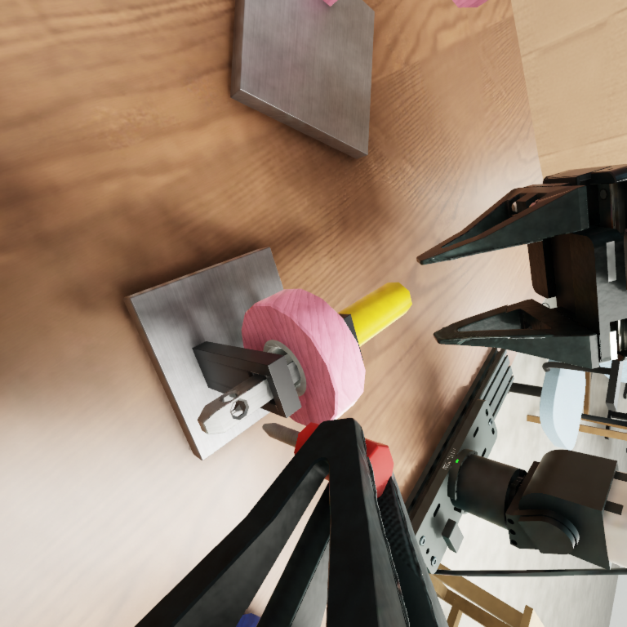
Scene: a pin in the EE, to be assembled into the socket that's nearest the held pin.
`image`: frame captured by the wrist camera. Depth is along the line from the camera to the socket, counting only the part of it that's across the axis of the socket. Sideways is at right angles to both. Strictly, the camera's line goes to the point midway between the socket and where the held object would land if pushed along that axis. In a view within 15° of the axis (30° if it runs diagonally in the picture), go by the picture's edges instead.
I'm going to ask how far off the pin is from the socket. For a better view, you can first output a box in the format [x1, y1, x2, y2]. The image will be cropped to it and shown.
[210, 370, 320, 480]
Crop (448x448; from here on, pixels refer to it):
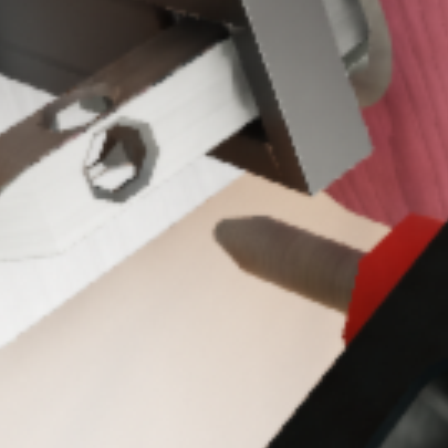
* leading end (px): (222, 230)
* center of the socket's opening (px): (121, 159)
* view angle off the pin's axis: 39°
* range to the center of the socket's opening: 16.9 cm
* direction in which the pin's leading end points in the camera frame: [-0.68, 0.00, 0.73]
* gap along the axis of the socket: 18.9 mm
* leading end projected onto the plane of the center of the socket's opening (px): (124, 186)
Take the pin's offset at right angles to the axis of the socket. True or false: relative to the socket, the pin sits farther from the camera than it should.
True
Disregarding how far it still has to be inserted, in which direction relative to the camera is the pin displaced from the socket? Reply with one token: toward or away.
away
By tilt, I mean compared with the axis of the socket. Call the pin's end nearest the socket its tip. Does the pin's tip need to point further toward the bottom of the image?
No
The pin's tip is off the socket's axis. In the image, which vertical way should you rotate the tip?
Up
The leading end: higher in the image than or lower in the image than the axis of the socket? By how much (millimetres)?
lower, 2.4 mm
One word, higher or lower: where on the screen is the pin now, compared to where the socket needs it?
lower
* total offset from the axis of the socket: 3.0 mm
